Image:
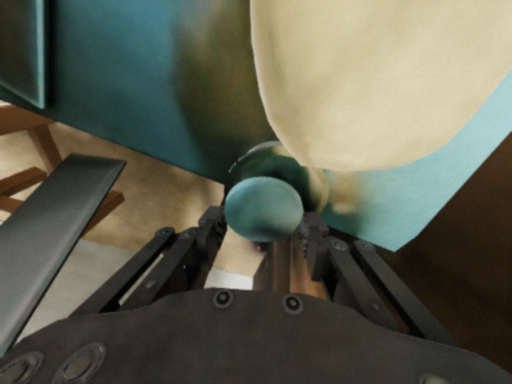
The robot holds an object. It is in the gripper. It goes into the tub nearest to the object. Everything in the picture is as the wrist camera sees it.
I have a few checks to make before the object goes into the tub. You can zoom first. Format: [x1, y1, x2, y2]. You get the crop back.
[170, 80, 400, 310]
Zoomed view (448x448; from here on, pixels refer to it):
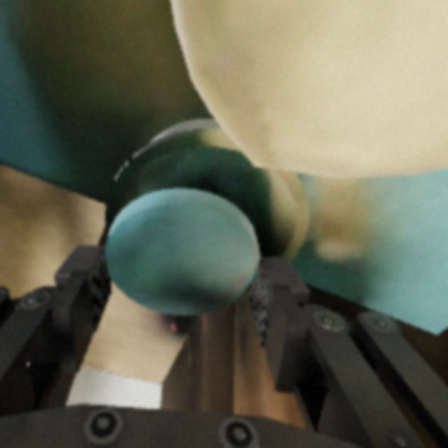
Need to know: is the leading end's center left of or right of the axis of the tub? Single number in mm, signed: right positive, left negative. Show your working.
Leading end at (181, 245), tub at (203, 229)
Gap along the axis ≈ 17.3 mm
Pushed straight in, it lands at (184, 212)
Its miss has a component of 19.4 px left
Scale that way ≈ 2.83 px/mm
Offset = 19.4 / 2.83 = 6.9 mm
Final answer: -6.9
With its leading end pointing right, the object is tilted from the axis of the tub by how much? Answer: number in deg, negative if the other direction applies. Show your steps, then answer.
Leading end at (181, 245)
10 mm back along its center line: (180, 269)
If it were straight, that would be at (180, 268)
The difference has a component of 0.5 px right
At about 3.56 px/mm, that's 0.5 / 3.56 = 0.1 mm
Its rear end leans asin(0.1 / 10) = 1° that way, so its leading end points left
Final answer: -1
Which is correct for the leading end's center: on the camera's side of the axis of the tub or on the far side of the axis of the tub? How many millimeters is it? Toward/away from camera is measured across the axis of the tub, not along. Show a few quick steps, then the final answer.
Leading end at (181, 245), tub at (203, 229)
Gap along the axis ≈ 17.3 mm
Pushed straight in, it lands at (184, 212)
Its miss has a component of 16.1 px towards the camera
Scale that way ≈ 2.26 px/mm
Offset = 16.1 / 2.26 = 7.1 mm
Final answer: camera's side, 7.1 mm
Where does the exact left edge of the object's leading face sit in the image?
(112, 242)
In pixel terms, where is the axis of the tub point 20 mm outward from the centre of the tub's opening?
(203, 269)
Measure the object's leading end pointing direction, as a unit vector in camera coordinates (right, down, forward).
[0.07, -0.62, 0.78]
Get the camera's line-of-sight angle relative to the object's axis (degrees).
43°
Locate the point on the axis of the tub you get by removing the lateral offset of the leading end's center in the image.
(203, 263)
